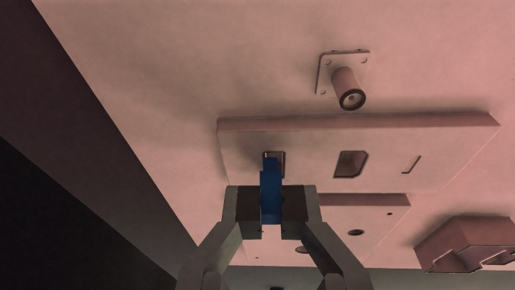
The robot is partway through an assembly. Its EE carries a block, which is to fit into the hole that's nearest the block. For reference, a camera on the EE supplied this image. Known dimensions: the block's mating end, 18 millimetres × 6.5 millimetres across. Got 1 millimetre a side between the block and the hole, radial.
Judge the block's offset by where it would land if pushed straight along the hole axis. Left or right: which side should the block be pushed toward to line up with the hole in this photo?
right
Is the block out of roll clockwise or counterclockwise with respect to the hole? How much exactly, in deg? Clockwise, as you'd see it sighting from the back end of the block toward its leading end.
Counterclockwise, 0.6°
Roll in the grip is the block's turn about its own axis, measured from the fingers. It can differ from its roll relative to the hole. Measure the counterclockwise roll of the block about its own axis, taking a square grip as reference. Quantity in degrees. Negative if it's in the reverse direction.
1.3
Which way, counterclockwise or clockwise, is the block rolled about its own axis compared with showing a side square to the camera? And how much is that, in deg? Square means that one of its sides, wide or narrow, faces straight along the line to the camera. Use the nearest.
Counterclockwise, 0.8°
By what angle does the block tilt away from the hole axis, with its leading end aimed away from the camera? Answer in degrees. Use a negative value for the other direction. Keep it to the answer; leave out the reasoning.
-0.5
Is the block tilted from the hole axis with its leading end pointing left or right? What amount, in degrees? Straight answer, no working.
Left, 0.6°
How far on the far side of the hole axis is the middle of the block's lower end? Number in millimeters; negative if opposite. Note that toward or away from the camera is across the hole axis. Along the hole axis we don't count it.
-2
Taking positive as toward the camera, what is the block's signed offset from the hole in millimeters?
+2 mm
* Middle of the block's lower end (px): (270, 168)
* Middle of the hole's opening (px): (274, 166)
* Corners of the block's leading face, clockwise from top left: (263, 157), (277, 156), (277, 179), (265, 179)
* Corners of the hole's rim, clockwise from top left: (265, 153), (283, 152), (282, 177), (266, 177)
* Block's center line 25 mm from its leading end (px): (271, 218)
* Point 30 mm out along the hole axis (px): (275, 224)
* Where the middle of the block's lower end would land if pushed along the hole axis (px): (270, 163)
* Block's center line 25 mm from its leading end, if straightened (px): (271, 217)
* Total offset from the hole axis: 3 mm
